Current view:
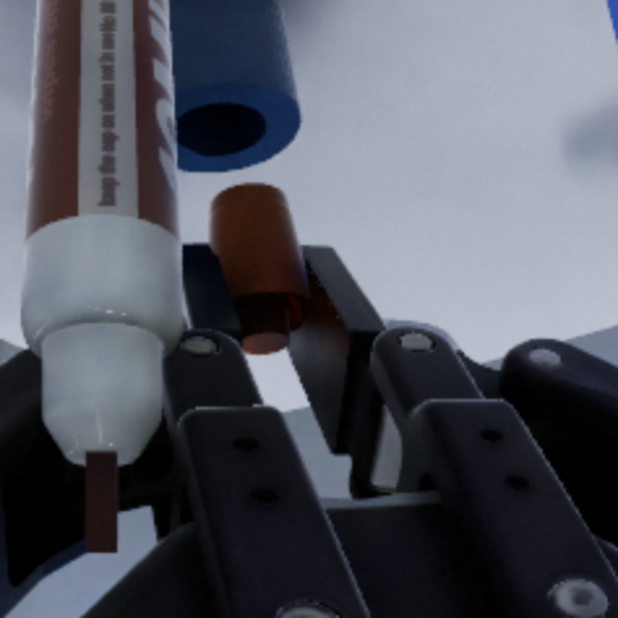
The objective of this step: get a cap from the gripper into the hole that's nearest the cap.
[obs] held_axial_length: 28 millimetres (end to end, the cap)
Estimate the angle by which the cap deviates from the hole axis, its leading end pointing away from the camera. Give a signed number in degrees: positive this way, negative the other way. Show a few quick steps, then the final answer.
If it were straight, the cap would be seen about 62° from end-on
It's seen about 57° from end-on
Its rear end leans 62 - 57 = 5° closer to the camera, so its leading end points farther from the camera
Answer: +5
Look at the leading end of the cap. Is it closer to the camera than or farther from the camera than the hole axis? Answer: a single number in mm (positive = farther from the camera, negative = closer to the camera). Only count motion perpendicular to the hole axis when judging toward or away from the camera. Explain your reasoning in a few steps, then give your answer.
Leading end at (248, 205), hole at (218, 130)
Gap along the axis ≈ 17.2 mm
Pushed straight in, it lands at (239, 127)
Its miss has a component of 0.9 px closer to the camera
Scale that way ≈ 2.79 px/mm
Offset = 0.9 / 2.79 = 0.3 mm
Answer: -0.3
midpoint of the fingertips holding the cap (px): (251, 295)
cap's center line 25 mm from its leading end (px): (262, 326)
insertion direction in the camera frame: [-0.03, -0.88, 0.47]
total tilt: 5 degrees
